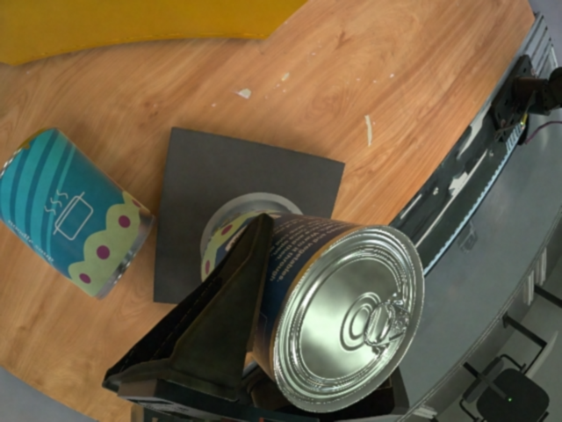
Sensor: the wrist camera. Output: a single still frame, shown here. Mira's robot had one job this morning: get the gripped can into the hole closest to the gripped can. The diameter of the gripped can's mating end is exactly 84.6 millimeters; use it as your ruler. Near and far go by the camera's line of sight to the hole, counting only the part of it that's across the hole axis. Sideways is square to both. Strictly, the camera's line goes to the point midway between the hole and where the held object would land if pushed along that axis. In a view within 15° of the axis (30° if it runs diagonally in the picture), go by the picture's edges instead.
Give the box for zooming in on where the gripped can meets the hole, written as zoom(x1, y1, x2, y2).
zoom(80, 92, 410, 422)
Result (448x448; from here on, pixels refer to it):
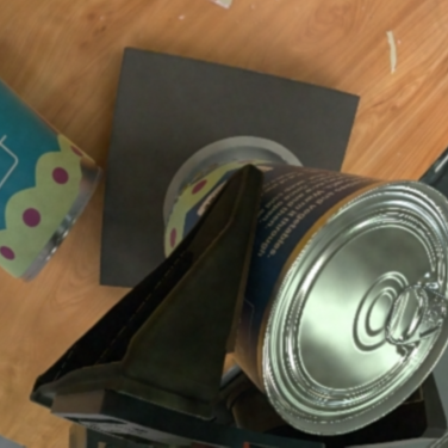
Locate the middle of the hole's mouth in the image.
(241, 211)
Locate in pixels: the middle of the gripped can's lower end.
(239, 236)
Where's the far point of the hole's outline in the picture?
(267, 260)
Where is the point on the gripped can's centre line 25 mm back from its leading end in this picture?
(260, 248)
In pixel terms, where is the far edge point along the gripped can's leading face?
(274, 291)
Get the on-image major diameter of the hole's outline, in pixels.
134
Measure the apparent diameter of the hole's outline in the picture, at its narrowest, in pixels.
118
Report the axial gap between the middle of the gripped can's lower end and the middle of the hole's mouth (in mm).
37
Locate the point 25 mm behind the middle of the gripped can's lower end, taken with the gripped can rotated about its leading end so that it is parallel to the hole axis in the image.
(252, 260)
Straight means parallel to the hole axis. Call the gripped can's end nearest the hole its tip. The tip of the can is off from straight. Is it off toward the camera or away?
away
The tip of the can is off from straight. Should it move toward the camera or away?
toward
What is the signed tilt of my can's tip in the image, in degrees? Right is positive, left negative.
-14.7°
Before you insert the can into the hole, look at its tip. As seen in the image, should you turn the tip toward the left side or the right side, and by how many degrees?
The right side, 14.7 degrees
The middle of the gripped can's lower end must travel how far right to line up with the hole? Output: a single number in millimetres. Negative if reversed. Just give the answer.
7
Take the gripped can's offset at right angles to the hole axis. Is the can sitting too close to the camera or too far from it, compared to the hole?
Too close
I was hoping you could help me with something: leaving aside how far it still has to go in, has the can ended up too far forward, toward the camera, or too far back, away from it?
forward
